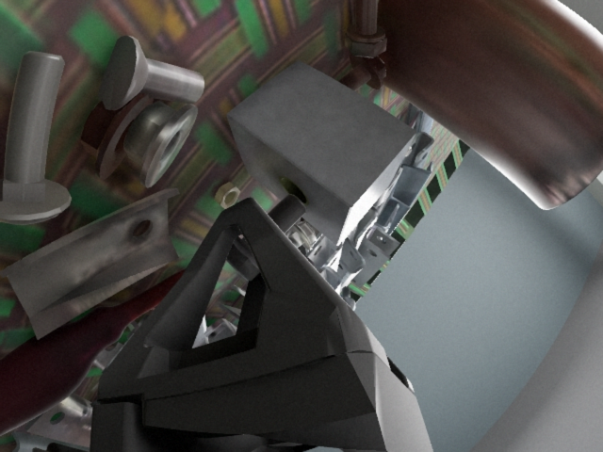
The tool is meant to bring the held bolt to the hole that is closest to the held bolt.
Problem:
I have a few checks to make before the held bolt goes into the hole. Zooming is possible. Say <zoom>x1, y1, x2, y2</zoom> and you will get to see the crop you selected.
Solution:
<zoom>220, 150, 340, 270</zoom>
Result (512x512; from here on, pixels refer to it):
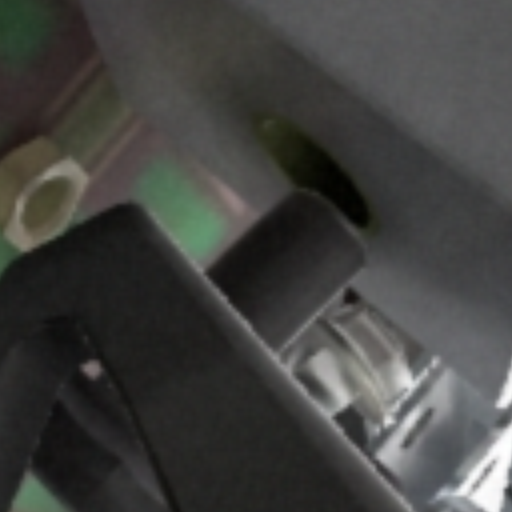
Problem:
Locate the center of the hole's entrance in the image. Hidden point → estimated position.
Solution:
[315, 175]
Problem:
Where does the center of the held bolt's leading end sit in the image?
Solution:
[335, 221]
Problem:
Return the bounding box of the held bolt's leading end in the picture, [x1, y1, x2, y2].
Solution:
[297, 180, 374, 261]
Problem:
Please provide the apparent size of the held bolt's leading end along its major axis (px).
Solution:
110
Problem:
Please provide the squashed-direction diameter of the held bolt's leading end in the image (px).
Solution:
25
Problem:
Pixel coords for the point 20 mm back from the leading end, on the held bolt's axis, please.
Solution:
[182, 370]
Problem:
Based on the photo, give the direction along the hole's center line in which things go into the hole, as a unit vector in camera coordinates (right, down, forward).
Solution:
[0.66, -0.71, 0.24]
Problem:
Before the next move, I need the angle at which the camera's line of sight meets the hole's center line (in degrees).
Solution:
72
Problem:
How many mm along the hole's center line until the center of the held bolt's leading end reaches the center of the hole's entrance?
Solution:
2 mm
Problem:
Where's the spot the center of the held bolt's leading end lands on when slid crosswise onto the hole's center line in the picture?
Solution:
[301, 189]
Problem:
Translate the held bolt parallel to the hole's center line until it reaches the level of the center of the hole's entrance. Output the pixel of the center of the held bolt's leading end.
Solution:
[349, 206]
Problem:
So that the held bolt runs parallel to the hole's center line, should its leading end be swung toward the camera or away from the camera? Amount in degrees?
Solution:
4° away
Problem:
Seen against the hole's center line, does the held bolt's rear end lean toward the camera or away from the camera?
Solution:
Away
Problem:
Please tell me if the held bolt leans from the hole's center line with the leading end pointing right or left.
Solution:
Right
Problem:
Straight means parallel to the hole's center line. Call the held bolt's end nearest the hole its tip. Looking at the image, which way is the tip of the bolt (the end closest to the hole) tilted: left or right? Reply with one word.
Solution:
right
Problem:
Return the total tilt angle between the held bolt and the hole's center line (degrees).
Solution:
4
